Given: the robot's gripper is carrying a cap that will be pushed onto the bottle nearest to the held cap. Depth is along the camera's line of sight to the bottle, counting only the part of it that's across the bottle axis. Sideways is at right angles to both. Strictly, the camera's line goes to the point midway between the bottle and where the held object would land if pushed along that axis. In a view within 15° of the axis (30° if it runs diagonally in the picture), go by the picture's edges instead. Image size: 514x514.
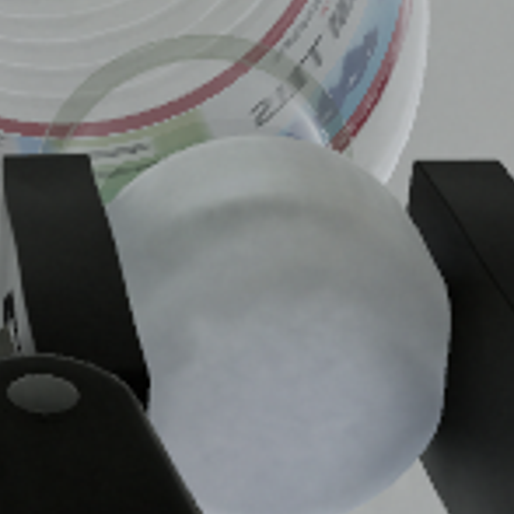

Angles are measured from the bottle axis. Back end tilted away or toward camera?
toward
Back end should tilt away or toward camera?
away
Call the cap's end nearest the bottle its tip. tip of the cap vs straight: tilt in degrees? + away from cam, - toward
+5°
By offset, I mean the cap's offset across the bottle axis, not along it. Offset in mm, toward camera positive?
-2 mm
